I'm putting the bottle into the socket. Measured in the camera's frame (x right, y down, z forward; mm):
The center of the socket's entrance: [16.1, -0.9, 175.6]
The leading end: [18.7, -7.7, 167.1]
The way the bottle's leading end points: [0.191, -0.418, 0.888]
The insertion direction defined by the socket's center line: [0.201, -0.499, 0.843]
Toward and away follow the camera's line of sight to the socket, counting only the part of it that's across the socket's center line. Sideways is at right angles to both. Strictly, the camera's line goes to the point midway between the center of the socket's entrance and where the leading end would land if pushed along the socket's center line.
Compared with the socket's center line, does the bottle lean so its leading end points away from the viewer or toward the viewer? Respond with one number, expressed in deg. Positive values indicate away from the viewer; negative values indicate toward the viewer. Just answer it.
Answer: 5.4
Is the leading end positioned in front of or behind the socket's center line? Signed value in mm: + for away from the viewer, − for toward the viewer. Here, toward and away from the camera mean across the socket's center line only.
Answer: -11
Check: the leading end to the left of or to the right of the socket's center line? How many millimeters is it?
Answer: 2 mm right
